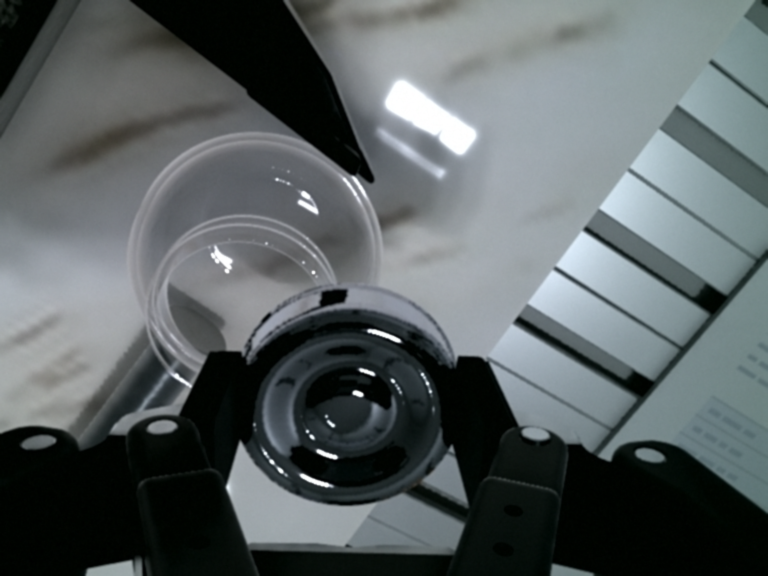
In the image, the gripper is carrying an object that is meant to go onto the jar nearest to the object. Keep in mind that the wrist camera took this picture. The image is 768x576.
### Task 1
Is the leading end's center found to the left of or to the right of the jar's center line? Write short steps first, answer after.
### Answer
Leading end at [348, 384], jar at [242, 324]
Gap along the axis ≈ 13.4 mm
Pushed straight on, it lands at [347, 358]
Its miss has a component of 108.1 px to the right
Scale that way ≈ 3.97 px/mm
Offset = 108.1 / 3.97 = 27.2 mm
Answer: right
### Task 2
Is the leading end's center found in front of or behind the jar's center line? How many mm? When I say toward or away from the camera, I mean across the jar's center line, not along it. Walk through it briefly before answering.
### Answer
Leading end at [348, 384], jar at [242, 324]
Gap along the axis ≈ 13.4 mm
Pushed straight on, it lands at [347, 358]
Its miss has a component of 24.0 px away from the viewer
Scale that way ≈ 3.55 px/mm
Offset = 24.0 / 3.55 = 6.8 mm
Answer: behind, 6.8 mm
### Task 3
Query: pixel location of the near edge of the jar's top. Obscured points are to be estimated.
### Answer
[248, 233]
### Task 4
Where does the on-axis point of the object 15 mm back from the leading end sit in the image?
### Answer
[348, 417]
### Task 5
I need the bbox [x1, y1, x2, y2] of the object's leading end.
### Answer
[237, 282, 457, 475]
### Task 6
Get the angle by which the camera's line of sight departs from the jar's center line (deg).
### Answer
26°
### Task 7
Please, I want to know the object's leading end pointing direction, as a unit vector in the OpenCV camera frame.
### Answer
[-0.05, -0.36, 0.93]
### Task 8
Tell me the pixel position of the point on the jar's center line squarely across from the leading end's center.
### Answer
[235, 348]
